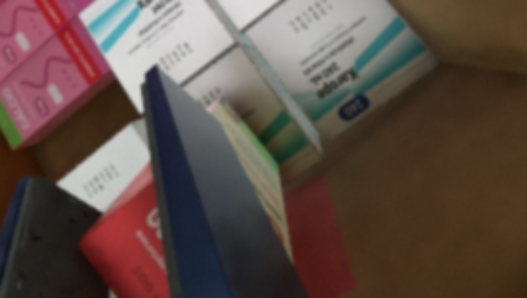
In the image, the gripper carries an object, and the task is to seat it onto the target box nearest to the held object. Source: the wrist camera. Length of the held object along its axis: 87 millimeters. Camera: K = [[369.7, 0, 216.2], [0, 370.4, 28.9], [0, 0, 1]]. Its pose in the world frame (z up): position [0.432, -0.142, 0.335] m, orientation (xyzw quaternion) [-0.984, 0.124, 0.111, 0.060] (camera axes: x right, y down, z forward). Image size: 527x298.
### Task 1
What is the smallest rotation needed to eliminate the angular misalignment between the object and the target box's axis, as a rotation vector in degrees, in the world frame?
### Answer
[-5, -6, 0]
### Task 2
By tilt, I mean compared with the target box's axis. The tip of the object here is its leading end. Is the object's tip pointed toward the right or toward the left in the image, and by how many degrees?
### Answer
Toward the left, 7°
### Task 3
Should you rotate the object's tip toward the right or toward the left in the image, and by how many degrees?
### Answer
Toward the right, 7°
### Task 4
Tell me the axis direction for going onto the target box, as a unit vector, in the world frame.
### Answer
[0.00, 0.00, -1.00]
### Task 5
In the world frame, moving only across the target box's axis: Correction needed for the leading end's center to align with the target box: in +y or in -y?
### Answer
+y
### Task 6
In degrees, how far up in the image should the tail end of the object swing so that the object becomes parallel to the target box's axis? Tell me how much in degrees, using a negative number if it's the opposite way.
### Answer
+4
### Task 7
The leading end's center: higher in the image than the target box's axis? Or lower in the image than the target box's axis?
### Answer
lower
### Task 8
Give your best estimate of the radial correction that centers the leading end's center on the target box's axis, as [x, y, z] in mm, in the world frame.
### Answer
[2.7, 5.0, 0.0]
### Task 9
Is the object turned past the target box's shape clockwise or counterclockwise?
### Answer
counterclockwise
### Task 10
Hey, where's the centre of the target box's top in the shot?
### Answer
[227, 136]
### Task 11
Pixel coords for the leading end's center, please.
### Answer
[221, 151]
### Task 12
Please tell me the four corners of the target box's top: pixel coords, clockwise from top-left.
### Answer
[142, 116], [239, 43], [324, 159], [215, 233]
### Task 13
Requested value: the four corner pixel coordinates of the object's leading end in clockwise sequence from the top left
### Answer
[167, 140], [222, 95], [277, 163], [221, 208]
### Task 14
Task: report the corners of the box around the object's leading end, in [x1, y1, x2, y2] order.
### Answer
[167, 95, 277, 208]
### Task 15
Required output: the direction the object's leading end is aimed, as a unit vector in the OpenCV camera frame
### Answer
[0.11, 0.03, 0.99]
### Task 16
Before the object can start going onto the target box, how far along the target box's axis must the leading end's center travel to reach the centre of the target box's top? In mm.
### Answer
Can't tell exactly from this far: about 4 to 23 mm. A closer look would help.
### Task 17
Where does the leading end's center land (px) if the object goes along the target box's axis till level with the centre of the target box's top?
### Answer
[224, 148]
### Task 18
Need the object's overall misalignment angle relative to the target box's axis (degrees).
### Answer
8
